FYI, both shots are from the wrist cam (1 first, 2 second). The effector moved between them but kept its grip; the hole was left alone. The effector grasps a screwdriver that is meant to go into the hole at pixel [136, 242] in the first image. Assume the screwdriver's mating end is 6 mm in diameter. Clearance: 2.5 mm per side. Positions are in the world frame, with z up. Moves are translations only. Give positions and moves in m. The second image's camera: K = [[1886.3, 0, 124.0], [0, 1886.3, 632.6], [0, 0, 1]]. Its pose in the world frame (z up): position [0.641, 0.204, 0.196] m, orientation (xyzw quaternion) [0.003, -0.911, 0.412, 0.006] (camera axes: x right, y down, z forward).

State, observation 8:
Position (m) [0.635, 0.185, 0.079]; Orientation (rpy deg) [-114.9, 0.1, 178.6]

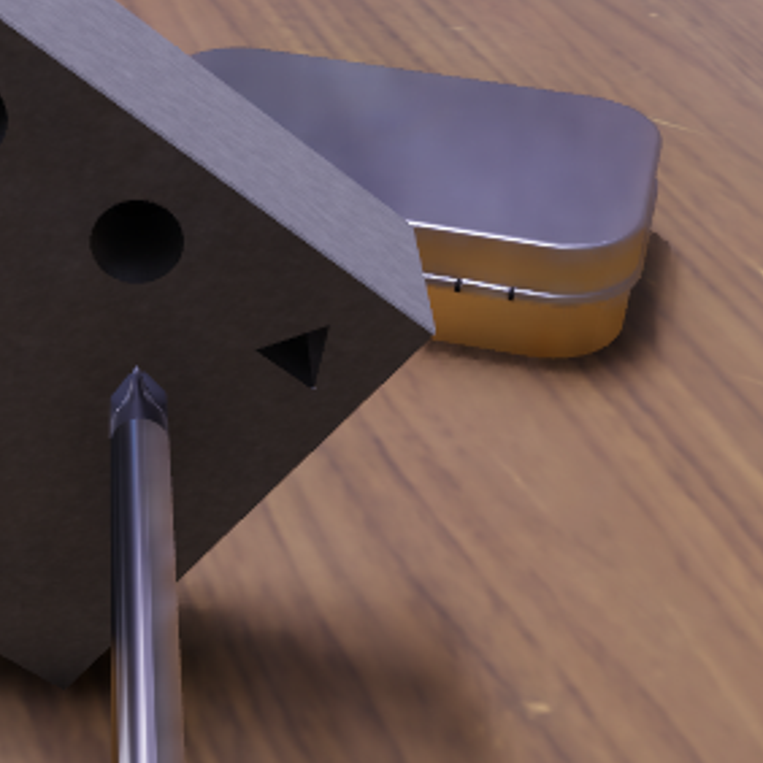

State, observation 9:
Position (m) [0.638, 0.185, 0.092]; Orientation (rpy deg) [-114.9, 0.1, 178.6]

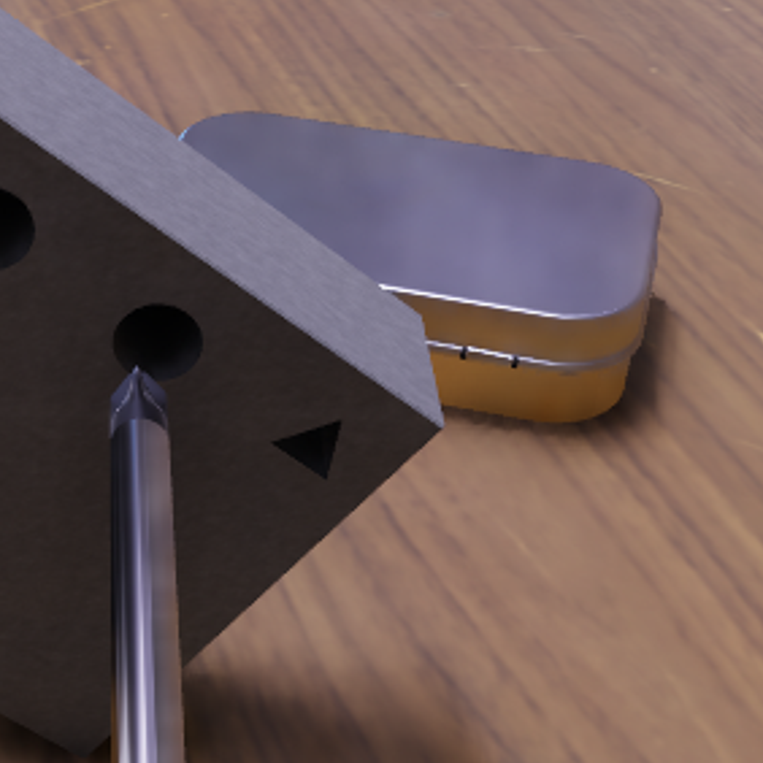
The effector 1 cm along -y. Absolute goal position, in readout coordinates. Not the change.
[0.638, 0.175, 0.092]
